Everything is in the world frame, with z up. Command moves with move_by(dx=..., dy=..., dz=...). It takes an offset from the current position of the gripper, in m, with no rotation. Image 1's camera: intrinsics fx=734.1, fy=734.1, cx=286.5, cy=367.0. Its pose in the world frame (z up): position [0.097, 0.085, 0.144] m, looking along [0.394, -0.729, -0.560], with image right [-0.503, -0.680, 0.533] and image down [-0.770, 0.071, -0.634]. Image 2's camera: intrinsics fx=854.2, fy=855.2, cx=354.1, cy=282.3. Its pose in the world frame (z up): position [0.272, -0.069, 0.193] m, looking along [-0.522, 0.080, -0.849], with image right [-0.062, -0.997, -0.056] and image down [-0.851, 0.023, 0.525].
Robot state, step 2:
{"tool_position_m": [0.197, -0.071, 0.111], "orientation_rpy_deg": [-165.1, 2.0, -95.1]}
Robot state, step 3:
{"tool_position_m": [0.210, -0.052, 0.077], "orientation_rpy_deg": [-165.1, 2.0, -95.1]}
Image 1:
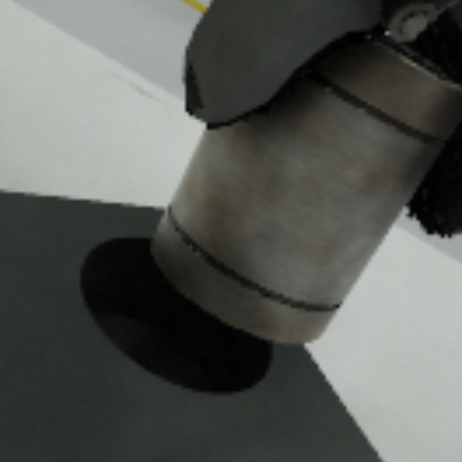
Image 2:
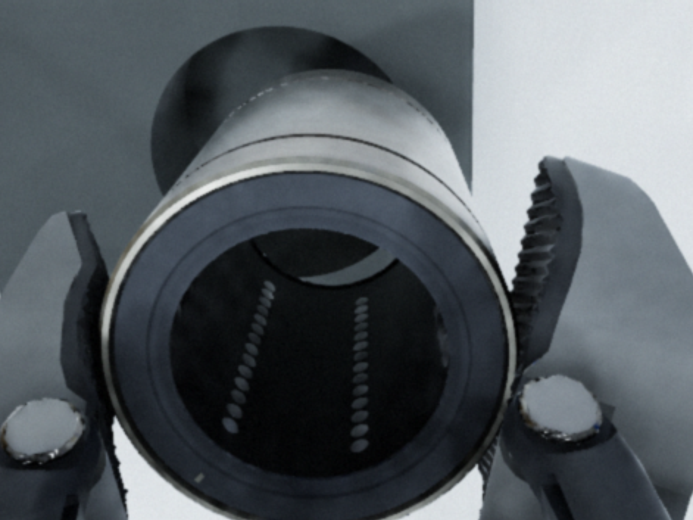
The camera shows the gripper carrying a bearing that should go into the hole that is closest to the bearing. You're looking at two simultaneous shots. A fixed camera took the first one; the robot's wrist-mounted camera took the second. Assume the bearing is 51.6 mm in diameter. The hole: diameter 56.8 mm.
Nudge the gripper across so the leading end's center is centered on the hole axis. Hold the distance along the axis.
move_by(dx=0.003, dy=0.011, dz=0.000)
